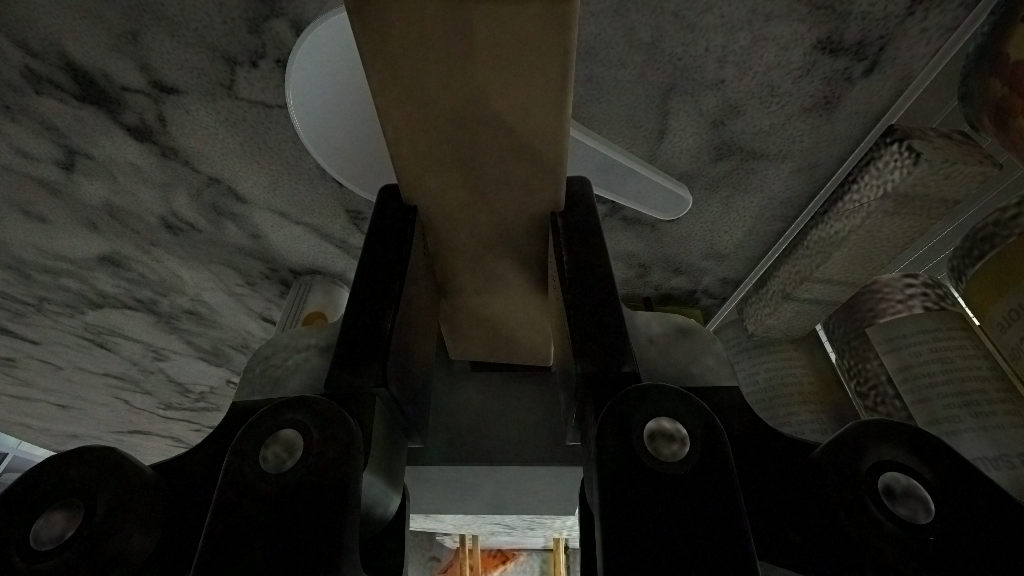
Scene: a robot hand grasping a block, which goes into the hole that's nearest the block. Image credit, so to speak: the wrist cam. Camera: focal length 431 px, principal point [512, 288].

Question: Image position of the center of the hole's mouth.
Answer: [505, 344]
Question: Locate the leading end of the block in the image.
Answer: [503, 338]
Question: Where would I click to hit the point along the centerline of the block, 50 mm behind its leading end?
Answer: [487, 166]
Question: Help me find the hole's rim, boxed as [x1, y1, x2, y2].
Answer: [452, 318, 556, 372]
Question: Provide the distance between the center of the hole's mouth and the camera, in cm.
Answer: 11.2 cm
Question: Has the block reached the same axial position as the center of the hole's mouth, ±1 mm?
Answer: No
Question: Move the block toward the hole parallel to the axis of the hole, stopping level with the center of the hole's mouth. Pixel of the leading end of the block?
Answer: [505, 350]
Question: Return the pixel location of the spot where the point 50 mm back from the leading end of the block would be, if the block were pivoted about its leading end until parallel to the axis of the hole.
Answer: [482, 169]
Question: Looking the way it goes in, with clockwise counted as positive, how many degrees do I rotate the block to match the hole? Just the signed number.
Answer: -5
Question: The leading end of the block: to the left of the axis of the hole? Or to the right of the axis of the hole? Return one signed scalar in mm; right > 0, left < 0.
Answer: -0.2
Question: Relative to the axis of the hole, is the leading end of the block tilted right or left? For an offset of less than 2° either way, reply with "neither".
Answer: neither
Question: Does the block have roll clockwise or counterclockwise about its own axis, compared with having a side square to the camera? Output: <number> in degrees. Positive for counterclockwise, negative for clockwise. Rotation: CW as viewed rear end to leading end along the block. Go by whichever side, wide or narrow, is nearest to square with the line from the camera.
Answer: -11
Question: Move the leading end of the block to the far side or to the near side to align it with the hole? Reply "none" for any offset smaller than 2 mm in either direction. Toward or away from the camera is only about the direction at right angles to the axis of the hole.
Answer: none
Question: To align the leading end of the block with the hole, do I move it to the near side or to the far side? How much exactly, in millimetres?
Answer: Far side, 1.6 mm
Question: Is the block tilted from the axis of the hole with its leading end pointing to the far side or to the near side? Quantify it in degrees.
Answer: Near side, 1°
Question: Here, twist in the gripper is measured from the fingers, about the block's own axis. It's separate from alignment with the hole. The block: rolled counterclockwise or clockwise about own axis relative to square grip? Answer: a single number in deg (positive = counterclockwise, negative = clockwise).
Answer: -8
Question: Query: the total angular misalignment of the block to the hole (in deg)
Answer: 1°
